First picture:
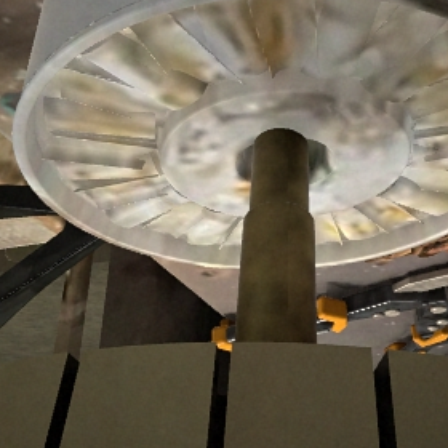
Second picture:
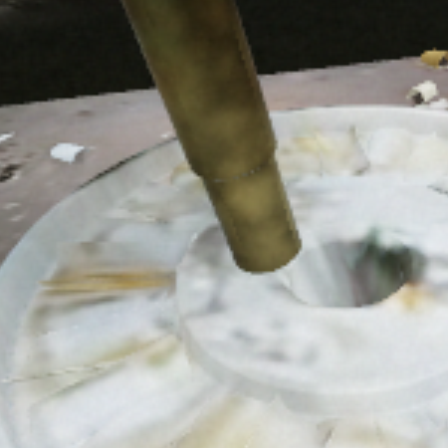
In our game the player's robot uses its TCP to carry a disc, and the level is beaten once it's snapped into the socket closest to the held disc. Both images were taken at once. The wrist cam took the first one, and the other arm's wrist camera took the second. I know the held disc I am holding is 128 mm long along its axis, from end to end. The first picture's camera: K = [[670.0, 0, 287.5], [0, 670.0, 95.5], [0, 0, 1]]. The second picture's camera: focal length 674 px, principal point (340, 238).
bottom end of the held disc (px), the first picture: (280, 145)
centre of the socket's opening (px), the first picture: (285, 164)
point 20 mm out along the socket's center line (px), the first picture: (289, 236)
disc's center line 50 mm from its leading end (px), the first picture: (275, 350)
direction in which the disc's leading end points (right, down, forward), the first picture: [0.01, -0.70, 0.71]
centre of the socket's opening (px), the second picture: (344, 262)
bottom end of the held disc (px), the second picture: (268, 251)
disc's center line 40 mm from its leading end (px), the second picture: (198, 54)
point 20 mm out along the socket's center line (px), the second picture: (340, 172)
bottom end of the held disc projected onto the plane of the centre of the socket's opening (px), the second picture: (270, 264)
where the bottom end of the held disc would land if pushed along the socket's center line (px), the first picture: (280, 134)
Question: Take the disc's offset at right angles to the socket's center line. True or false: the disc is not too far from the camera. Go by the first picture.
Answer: True
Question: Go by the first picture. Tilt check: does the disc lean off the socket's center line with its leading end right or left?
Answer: right
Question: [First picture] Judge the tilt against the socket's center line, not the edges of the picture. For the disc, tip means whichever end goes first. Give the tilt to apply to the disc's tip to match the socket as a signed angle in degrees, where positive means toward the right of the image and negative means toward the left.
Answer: -3°
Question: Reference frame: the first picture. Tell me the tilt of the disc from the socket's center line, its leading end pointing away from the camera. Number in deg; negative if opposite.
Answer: 9
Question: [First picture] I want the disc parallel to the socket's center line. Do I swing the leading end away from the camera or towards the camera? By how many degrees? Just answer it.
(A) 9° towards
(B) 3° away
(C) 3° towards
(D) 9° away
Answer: A
